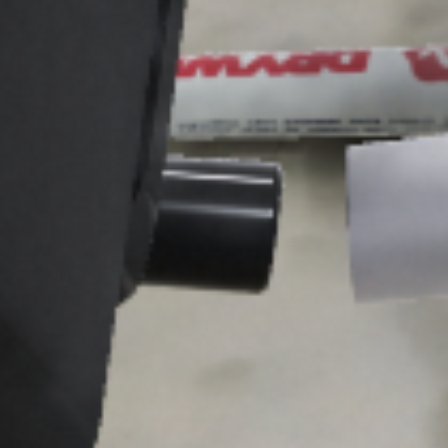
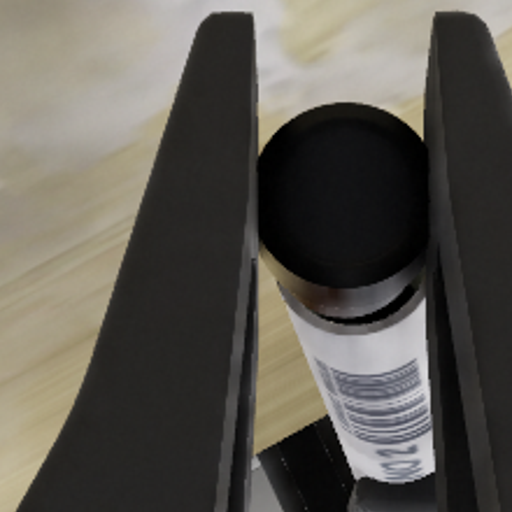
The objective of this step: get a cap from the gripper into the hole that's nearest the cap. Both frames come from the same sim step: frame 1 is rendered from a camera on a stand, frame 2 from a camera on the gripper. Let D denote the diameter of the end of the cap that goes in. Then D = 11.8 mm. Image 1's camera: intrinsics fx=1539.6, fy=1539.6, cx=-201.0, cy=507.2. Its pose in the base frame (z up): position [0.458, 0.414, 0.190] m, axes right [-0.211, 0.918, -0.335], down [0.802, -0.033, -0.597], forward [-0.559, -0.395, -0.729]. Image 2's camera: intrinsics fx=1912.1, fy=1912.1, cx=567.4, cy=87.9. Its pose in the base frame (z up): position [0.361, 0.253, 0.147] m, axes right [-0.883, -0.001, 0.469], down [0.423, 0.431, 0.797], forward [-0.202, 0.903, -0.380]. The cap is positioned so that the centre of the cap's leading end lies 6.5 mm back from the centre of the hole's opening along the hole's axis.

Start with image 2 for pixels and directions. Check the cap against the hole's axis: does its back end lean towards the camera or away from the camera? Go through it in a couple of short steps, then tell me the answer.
If it were straight, the cap would be seen about 22° from end-on
It's seen about 9° from end-on
Its back end leans 22 - 9 = 13° towards the camera, so its leading end points away from the camera
Answer: Towards
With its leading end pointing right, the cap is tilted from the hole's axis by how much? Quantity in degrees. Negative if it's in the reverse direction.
-3
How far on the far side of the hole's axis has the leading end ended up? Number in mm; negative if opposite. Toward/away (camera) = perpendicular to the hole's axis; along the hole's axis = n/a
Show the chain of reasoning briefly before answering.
Image 2: leading end at (345, 246), hole at (356, 256)
Image 1: leading end at (274, 229), hole at (352, 226)
Let g be the gap along the axis, d the offset away from image 2's camera, and s the offset to the right in image 2
s ≈ -0.6 mm
In image 2 it looks 1.0 mm out along the axis: 0.36 g + 0.93 d = 1.0
In image 1 it looks 6.6 mm out along the axis: 1.0 g - 0.04 d - 0.03 s = 6.6
Solving: g = 6.5 mm, d = -1.5 mm
Answer: -1.5
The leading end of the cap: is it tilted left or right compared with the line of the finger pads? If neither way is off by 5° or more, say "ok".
ok
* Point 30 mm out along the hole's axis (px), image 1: (25, 258)
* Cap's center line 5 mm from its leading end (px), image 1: (217, 226)
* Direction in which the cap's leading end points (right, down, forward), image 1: [0.97, 0.11, -0.22]
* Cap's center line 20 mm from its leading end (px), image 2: (345, 202)
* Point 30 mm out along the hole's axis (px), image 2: (315, 110)
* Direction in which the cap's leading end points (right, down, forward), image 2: [-0.11, 0.24, 0.96]
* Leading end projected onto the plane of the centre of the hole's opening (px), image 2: (353, 274)
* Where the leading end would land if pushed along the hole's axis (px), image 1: (351, 222)
